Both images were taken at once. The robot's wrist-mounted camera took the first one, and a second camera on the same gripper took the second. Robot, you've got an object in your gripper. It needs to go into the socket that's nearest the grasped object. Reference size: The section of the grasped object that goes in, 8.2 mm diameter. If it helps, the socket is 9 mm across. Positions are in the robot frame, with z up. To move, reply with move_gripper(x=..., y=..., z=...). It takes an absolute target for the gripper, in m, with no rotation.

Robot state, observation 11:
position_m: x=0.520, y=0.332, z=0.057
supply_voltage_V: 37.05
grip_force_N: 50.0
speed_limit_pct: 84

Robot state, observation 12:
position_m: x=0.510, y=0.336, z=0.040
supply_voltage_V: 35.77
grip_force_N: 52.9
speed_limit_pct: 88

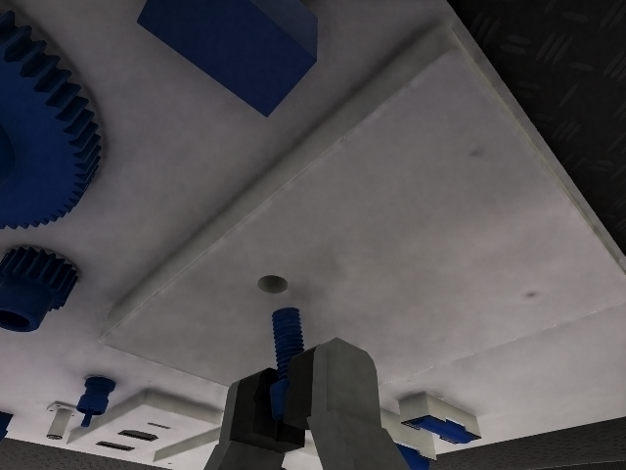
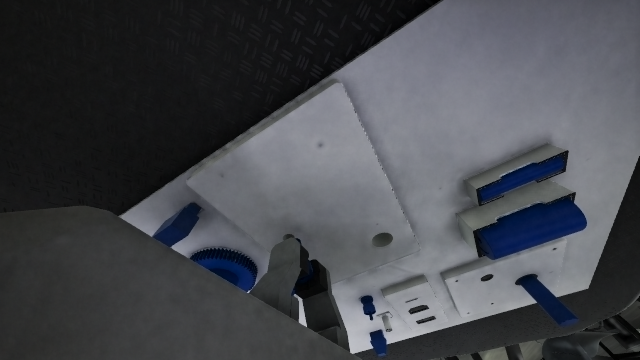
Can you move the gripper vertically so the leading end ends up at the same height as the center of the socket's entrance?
move_gripper(x=0.510, y=0.336, z=0.033)
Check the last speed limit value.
88%
